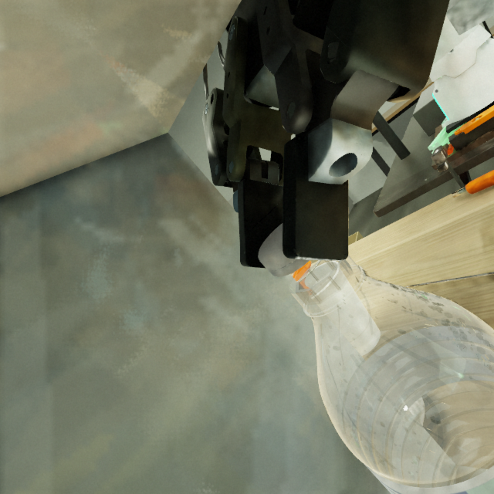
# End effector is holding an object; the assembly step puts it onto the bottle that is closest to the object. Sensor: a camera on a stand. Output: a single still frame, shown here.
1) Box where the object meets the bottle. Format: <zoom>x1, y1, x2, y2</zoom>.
<zoom>250, 200, 380, 330</zoom>
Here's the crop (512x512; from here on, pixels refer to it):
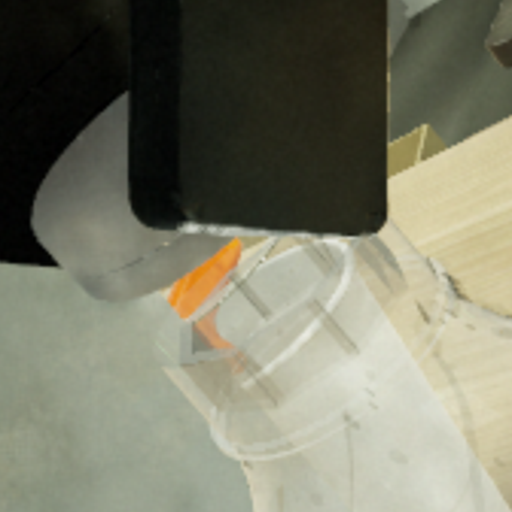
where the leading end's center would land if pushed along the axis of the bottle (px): [244, 265]
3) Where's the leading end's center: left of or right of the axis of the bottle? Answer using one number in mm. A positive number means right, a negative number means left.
-0.4
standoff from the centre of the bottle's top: 8.2 mm
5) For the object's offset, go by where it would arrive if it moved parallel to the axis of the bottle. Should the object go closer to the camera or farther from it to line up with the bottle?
Closer
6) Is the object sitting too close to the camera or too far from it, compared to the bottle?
Too far
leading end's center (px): [190, 203]
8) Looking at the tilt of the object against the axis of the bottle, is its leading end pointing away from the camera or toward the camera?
away
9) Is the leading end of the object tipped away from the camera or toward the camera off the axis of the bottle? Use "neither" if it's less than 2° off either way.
away
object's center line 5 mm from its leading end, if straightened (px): [157, 164]
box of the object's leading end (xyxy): [85, 107, 306, 305]
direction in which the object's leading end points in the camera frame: [0.67, 0.70, 0.25]
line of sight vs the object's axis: 68.4°
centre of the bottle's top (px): [266, 285]
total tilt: 8.7°
